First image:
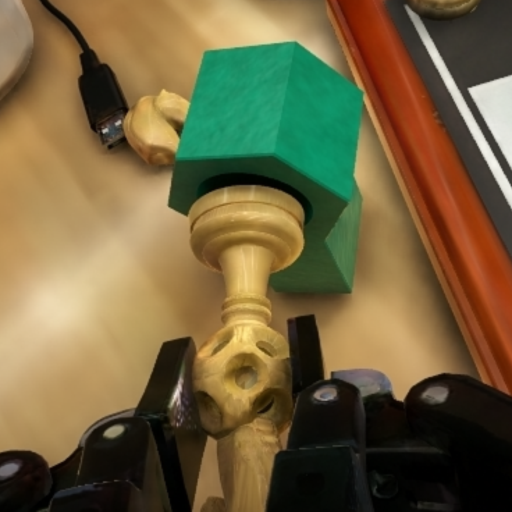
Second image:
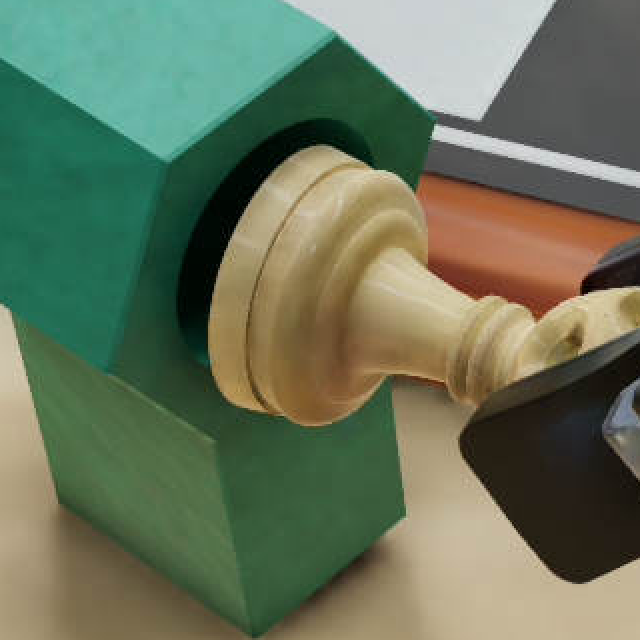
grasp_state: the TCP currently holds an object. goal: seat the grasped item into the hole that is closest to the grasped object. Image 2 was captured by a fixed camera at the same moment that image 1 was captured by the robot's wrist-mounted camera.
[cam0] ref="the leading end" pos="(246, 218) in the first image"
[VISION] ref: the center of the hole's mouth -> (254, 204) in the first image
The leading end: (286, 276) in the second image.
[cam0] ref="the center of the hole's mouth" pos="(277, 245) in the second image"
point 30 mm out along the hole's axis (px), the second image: (469, 365)
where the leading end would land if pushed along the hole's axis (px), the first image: (248, 207)
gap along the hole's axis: 3.3 mm
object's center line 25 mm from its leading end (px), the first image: (247, 303)

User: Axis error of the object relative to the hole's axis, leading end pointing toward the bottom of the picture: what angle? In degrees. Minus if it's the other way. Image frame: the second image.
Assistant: 11

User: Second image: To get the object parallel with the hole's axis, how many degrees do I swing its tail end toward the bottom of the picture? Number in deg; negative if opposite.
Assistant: 11
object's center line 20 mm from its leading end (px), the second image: (436, 332)

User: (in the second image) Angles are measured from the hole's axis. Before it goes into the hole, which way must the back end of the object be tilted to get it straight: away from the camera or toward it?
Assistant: The back end must be tilted 6° toward the camera.

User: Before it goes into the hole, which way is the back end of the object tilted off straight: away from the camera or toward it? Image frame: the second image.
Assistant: The back end is tilted 6° away from the camera.
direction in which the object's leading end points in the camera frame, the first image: [-0.03, -0.81, 0.58]
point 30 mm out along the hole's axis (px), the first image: (233, 310)
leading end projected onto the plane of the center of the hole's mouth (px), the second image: (265, 263)
